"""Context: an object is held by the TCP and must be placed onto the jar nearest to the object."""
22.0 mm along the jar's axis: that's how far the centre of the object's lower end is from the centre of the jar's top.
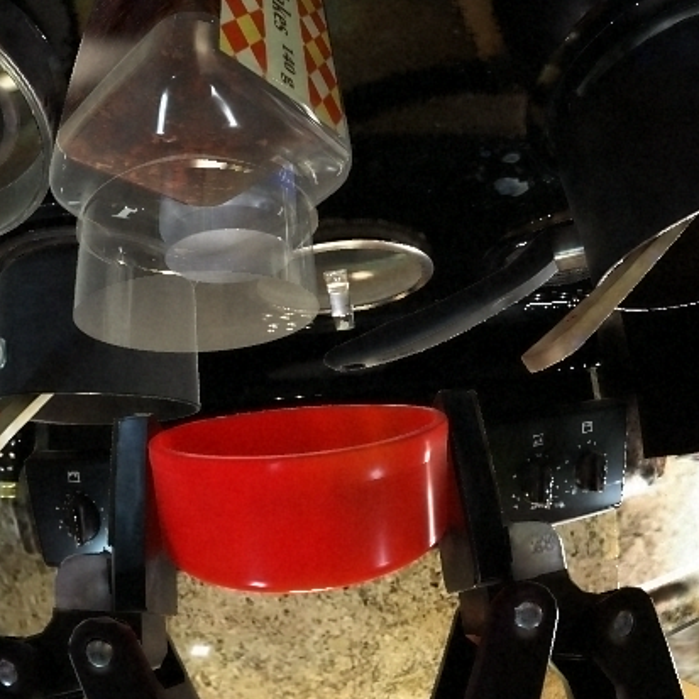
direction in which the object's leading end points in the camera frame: [-0.07, -1.00, 0.01]

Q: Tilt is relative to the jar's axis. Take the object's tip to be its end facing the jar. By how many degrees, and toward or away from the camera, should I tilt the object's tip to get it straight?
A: 14.7 degrees, away from the camera.
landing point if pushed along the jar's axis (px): (287, 311)
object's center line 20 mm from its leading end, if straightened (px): (306, 526)

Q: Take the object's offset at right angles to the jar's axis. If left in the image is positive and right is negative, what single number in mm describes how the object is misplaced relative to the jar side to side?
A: -18.5 mm
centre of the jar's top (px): (196, 321)

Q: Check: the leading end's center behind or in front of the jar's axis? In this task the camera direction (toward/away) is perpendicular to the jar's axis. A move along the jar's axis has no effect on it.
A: in front

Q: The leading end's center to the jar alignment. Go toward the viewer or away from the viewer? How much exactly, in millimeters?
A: away, 3.2 mm
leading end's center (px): (296, 422)
